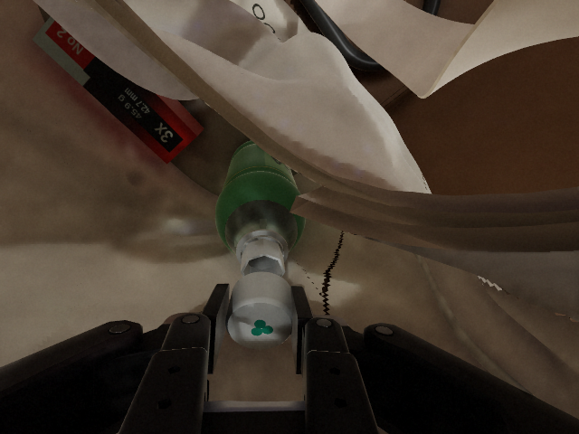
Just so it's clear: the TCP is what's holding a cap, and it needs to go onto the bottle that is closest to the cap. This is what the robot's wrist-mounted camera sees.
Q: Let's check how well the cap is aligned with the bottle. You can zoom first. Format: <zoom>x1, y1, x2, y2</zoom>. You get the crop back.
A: <zoom>200, 230, 320, 350</zoom>
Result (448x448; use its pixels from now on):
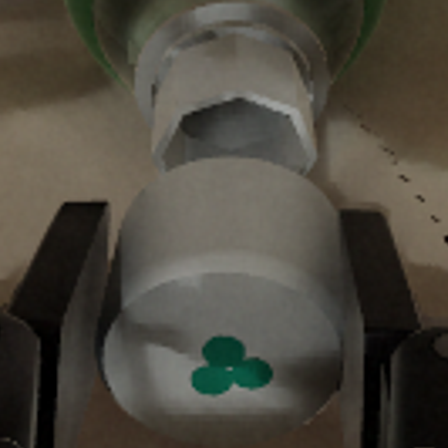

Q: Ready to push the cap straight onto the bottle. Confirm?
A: Not yet. Tilt the cap's back end 3.9° to the right and 2.3° away from the viewer, pivoting on its leading end. Then guide it straight on.

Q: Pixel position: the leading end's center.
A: (232, 249)

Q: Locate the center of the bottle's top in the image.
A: (234, 157)

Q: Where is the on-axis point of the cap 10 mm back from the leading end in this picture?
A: (227, 305)

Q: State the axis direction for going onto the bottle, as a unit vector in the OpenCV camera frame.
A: [-0.10, -0.46, 0.88]

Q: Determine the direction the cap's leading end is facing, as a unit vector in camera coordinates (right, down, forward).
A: [-0.03, -0.42, 0.90]

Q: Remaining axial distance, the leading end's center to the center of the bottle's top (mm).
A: 19 mm

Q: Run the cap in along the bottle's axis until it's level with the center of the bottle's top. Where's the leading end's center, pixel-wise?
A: (230, 156)

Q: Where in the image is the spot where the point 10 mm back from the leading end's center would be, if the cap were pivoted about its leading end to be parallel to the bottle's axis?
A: (233, 307)
